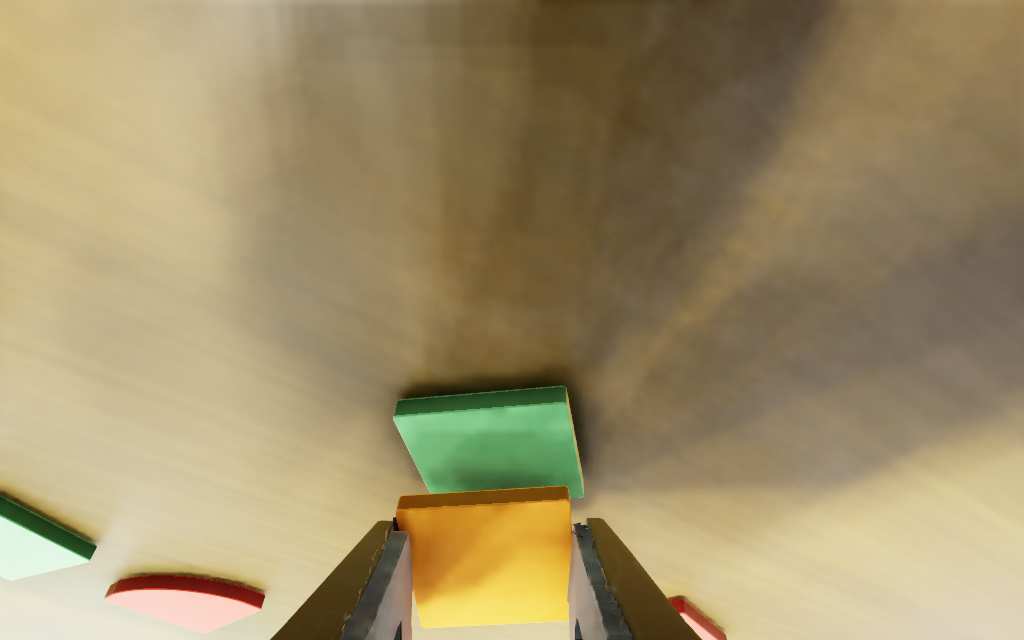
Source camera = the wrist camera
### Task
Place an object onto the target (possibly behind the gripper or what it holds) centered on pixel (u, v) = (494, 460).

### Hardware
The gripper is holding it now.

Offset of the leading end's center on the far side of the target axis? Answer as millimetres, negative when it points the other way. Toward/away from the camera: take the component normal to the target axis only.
+11.1
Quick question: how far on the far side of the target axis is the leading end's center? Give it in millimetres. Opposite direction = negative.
+11.1
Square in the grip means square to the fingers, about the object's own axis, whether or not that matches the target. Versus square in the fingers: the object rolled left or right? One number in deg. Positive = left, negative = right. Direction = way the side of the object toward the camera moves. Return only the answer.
+6.4
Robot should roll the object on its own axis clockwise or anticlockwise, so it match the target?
anticlockwise
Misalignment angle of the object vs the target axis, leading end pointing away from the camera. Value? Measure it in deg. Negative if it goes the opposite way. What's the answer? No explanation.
+17.6
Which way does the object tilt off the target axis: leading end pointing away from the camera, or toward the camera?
away
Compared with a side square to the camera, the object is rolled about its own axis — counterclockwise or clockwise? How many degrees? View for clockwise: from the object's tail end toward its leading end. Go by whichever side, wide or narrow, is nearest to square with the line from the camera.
counterclockwise, 8.2°
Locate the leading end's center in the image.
(491, 551)
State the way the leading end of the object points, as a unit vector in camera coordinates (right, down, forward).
[0.01, -0.45, 0.89]
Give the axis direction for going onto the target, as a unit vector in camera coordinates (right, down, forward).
[0.04, -0.70, 0.71]
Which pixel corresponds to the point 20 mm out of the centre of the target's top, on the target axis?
(485, 593)
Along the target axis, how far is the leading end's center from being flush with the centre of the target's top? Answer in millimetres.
9.0 mm
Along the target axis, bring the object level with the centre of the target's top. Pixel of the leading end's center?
(494, 498)
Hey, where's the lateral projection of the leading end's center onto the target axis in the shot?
(491, 515)
